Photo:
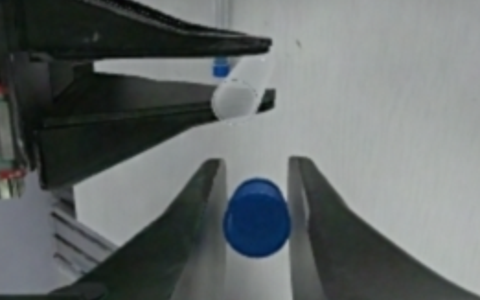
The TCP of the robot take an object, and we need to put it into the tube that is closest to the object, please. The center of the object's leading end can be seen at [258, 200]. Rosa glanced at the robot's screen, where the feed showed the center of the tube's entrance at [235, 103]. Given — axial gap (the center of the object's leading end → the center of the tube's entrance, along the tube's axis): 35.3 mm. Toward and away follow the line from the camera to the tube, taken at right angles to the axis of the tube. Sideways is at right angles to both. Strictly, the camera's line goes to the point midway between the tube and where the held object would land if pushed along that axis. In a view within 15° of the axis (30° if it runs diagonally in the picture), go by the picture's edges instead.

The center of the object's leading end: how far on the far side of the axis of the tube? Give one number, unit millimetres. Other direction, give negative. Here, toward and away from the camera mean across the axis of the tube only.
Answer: 9.3

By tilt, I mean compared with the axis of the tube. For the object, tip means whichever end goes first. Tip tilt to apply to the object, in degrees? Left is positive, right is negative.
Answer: -3°

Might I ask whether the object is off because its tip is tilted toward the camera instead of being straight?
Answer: No

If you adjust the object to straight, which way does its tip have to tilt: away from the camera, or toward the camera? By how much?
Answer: Toward the camera, 5 degrees

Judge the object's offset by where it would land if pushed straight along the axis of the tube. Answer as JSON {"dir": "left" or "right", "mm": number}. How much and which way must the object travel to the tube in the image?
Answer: {"dir": "left", "mm": 13.6}

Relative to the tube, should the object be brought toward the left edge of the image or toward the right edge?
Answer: It should be brought toward the left edge.
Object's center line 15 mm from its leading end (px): [257, 223]
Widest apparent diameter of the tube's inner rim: 44 px
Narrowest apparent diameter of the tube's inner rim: 42 px
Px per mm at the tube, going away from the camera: 3.7
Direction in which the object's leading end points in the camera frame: [0.01, -0.20, 0.98]
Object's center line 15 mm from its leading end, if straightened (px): [251, 228]
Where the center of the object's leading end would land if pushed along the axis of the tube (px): [270, 154]
